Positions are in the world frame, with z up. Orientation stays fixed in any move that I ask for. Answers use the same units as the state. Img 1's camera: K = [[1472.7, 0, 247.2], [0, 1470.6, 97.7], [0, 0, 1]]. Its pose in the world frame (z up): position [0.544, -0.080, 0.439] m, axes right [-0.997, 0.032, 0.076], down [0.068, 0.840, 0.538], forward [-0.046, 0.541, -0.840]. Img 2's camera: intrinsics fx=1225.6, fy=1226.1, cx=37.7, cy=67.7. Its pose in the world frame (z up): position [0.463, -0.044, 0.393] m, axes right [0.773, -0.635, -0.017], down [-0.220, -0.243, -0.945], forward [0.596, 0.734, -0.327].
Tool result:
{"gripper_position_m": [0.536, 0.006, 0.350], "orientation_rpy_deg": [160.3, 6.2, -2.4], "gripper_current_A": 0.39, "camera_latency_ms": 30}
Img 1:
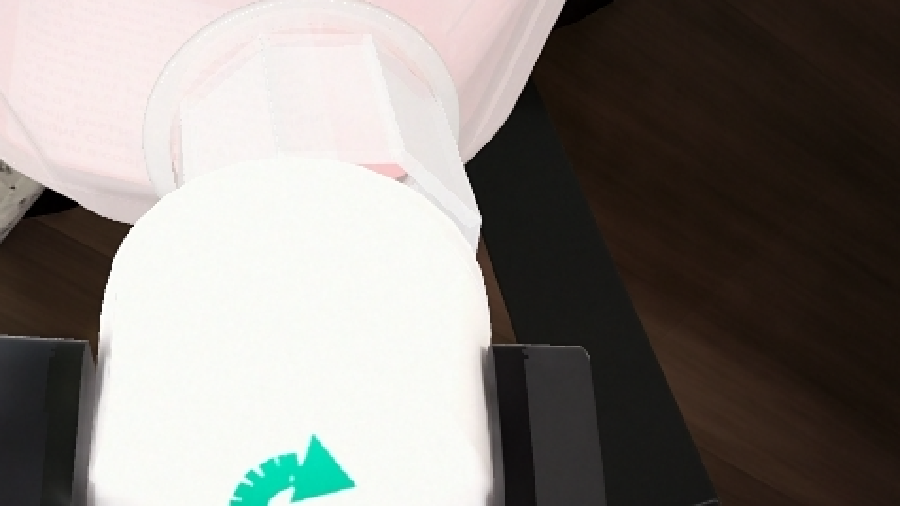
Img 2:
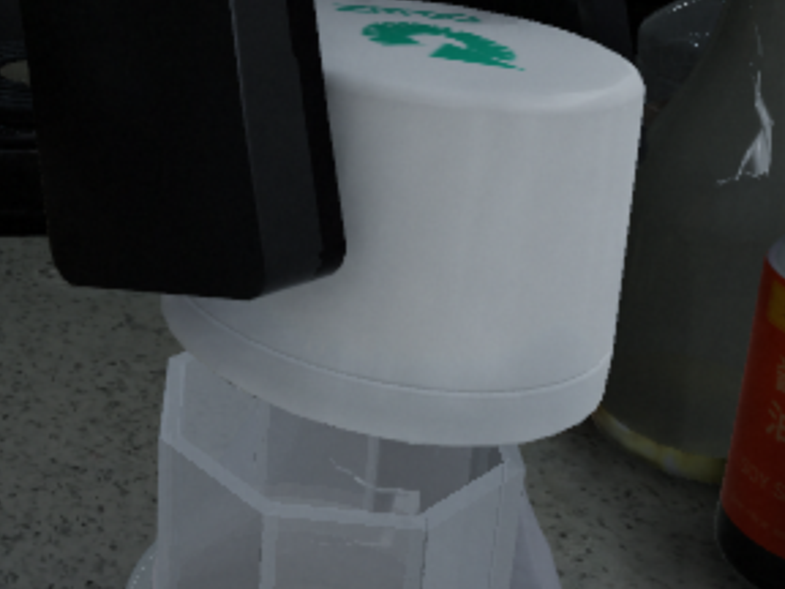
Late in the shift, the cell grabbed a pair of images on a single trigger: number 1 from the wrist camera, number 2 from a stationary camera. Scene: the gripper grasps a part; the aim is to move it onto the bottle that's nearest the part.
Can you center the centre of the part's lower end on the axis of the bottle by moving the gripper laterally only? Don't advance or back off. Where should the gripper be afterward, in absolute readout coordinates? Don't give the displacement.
[0.532, 0.006, 0.350]

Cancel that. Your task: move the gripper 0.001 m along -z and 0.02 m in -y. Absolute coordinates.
[0.536, -0.014, 0.349]
